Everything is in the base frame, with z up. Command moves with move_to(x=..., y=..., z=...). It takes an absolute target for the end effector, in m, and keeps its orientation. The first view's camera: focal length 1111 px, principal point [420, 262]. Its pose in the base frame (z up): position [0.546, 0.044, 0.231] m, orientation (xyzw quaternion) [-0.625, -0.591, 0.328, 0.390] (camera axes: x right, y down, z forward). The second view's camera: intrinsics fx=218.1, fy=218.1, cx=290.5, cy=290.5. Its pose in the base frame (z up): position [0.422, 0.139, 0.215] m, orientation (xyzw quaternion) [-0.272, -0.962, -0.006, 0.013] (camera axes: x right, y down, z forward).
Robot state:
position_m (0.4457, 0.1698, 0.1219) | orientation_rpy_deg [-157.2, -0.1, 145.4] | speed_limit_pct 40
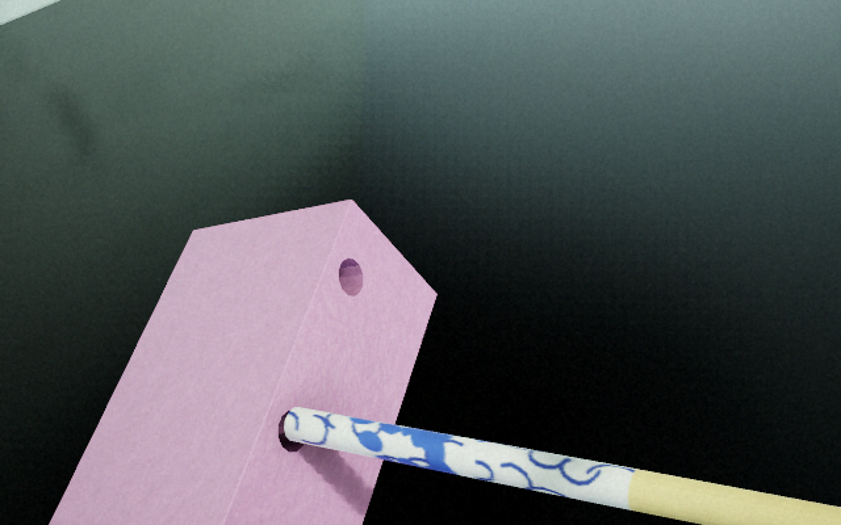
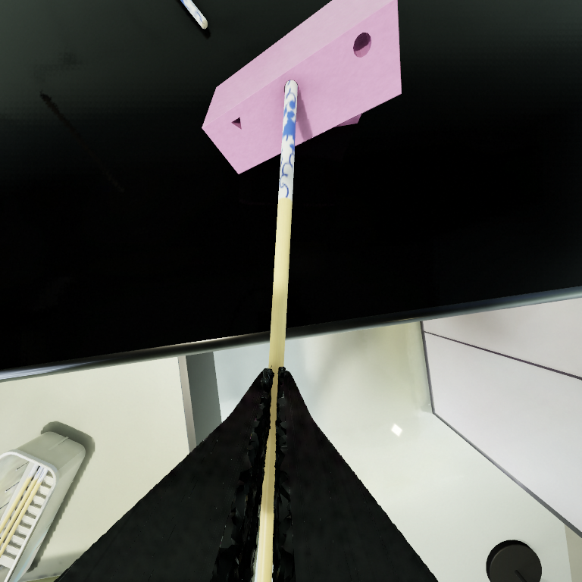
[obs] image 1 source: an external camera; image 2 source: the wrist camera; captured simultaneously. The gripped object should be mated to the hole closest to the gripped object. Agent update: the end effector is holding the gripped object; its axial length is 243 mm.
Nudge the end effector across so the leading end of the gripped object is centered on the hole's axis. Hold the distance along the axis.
move_to(x=0.4461, y=0.1705, z=0.1202)
